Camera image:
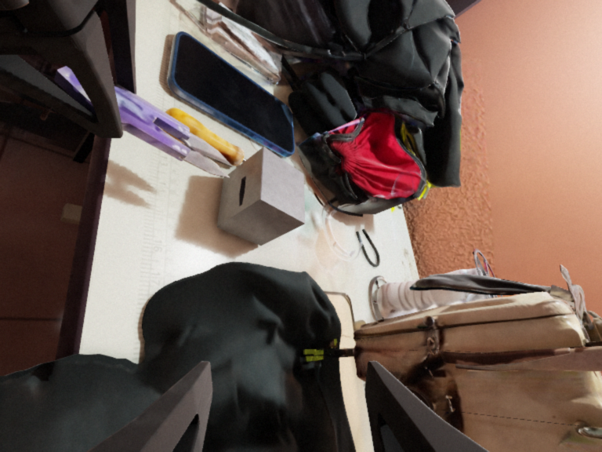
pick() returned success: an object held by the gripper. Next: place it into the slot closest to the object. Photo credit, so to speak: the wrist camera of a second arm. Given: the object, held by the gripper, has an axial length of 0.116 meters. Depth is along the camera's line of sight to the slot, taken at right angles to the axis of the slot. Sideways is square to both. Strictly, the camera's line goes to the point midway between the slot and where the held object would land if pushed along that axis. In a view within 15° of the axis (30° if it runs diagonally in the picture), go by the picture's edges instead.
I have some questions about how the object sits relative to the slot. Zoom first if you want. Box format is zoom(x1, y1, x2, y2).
zoom(90, 70, 330, 310)
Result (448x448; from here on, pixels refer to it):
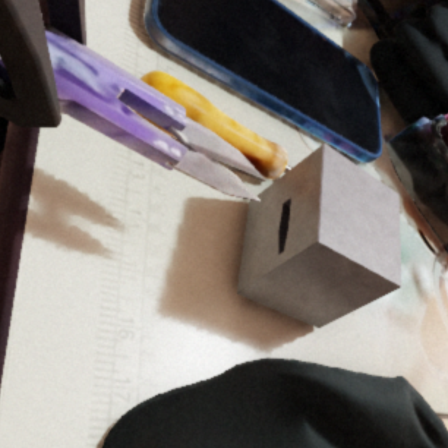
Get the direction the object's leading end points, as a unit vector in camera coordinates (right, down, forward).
[0.71, 0.39, 0.58]
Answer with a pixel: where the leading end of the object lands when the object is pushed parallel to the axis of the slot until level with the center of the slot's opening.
(305, 215)
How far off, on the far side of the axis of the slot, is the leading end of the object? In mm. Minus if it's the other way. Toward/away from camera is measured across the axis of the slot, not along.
-13.0
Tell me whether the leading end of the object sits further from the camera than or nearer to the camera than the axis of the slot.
Nearer
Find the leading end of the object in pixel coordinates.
(263, 191)
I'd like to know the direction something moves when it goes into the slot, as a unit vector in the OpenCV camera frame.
[0.68, 0.36, 0.63]
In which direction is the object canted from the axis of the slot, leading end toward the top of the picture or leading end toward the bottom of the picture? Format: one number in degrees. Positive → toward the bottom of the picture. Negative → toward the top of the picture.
1
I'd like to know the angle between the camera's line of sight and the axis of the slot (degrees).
63
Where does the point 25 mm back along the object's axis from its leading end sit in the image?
(210, 160)
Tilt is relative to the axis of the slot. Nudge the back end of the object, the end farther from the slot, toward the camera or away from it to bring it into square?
Toward the camera
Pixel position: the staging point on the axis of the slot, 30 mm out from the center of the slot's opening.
(227, 196)
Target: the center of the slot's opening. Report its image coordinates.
(283, 226)
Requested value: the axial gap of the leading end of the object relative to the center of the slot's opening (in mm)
22.6
